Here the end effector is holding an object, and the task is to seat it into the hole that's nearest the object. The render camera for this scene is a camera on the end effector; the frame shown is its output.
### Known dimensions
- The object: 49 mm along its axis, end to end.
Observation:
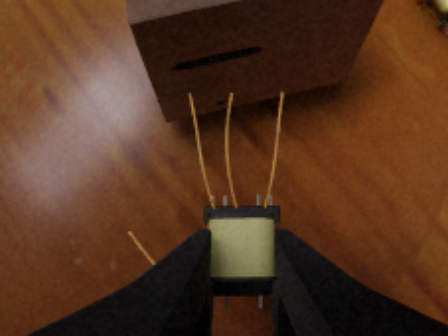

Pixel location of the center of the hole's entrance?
(217, 58)
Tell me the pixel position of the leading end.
(236, 92)
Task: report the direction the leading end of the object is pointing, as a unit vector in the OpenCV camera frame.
[-0.01, -0.93, 0.37]
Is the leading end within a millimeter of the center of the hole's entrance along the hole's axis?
No
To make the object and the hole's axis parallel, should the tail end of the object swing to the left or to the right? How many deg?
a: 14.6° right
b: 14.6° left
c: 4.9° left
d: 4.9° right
a
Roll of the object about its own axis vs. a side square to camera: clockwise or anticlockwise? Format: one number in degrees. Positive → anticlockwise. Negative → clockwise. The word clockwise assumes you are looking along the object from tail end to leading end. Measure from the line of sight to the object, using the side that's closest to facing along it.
1.7
